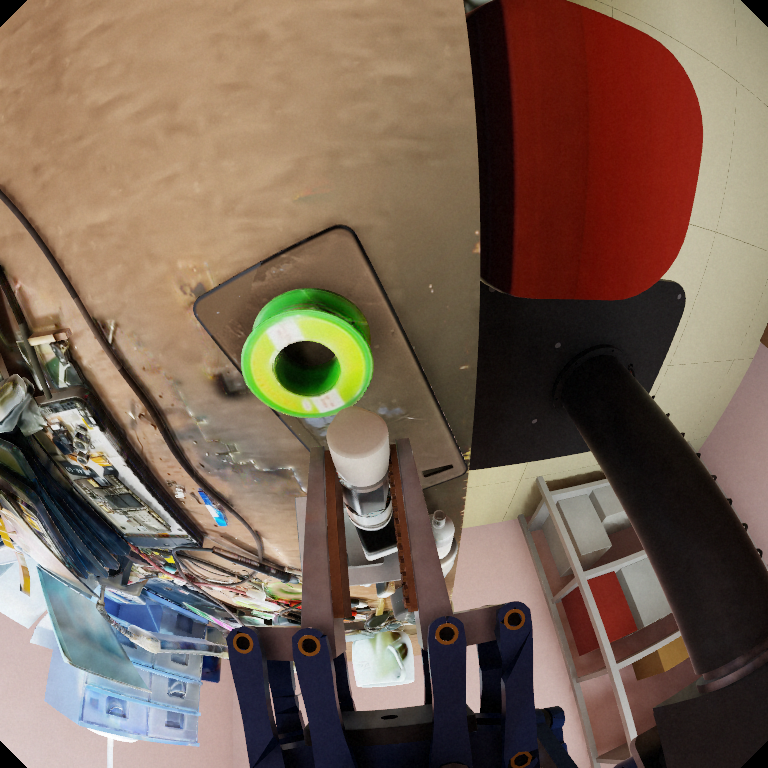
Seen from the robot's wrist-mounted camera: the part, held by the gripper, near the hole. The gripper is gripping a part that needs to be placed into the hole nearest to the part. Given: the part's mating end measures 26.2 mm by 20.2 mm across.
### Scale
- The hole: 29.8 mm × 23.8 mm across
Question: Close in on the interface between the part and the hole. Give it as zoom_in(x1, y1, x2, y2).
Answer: zoom_in(220, 360, 480, 620)
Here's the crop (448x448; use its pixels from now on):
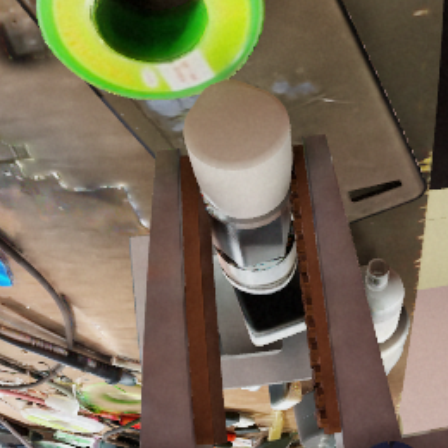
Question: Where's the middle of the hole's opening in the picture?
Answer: (238, 305)
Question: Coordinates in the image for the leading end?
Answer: (271, 296)
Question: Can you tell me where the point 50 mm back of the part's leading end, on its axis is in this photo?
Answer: (256, 207)
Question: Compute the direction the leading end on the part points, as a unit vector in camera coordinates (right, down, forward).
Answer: [0.04, 0.69, 0.72]
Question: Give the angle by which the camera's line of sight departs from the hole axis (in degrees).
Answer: 6.0°
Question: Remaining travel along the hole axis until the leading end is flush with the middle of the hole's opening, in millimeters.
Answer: Can't tell exactly when looking along the axis: probably 0 to 11 mm. A side view would help.
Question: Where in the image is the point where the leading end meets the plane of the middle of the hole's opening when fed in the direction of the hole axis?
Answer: (272, 297)
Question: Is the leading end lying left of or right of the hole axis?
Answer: right
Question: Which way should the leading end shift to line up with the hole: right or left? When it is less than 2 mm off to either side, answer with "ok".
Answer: left
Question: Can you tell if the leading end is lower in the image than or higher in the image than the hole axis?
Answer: higher
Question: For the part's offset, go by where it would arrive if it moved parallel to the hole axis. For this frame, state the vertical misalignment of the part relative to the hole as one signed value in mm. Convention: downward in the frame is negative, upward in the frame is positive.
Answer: +2.4 mm
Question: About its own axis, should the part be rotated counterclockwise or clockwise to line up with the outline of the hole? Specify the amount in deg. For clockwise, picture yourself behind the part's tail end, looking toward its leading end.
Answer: clockwise, 12.7°
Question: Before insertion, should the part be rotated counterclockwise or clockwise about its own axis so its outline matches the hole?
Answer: clockwise
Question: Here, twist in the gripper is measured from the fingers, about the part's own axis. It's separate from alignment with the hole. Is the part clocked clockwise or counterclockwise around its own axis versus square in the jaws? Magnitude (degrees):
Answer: counterclockwise, 14.2°
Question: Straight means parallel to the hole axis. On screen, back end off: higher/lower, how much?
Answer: Higher, 17.2°
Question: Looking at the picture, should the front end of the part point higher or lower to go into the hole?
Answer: higher
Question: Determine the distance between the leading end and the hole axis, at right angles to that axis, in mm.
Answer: 9.6 mm
